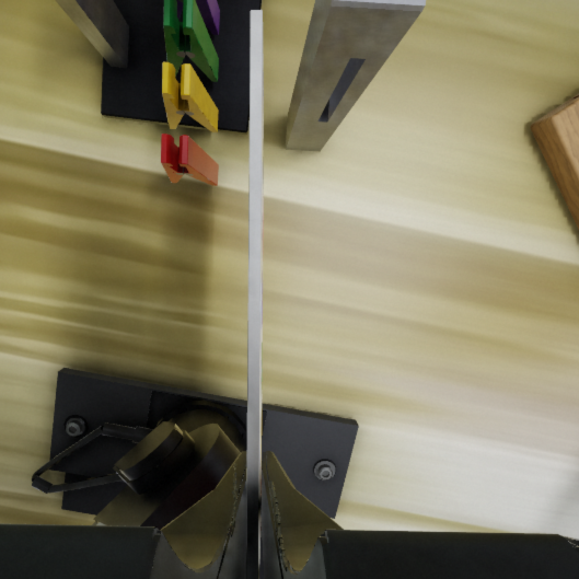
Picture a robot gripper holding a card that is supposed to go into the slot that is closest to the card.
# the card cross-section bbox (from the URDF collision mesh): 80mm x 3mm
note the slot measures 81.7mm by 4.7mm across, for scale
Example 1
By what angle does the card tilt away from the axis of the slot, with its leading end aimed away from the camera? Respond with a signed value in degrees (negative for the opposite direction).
13
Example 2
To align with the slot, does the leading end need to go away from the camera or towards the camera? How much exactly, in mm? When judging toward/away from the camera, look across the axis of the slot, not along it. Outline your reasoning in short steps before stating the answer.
Leading end at (258,97), slot at (336,97)
Gap along the axis ≈ 10.7 mm
Pushed straight in, it lands at (260,60)
Its miss has a component of 32.9 px towards the camera
Scale that way ≈ 0.92 px/mm
Offset = 32.9 / 0.92 = 35.8 mm
So: Away, 35.8 mm
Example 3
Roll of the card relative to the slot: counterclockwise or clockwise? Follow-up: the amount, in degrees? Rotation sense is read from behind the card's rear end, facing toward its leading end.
Counterclockwise, 1°
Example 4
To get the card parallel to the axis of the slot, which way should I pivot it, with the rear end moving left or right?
Left
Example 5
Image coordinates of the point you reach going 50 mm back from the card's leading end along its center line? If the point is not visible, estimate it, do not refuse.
(257,251)
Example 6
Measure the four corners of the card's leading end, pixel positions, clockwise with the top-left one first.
(250,8), (262,8), (263,149), (256,149)
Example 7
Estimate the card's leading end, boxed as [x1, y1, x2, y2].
[250, 8, 263, 149]
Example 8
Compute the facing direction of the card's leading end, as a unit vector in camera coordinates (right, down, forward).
[0.01, -1.00, 0.00]
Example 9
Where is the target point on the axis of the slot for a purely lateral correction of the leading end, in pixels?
(333,126)
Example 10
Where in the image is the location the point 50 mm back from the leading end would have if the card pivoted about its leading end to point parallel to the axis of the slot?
(250,254)
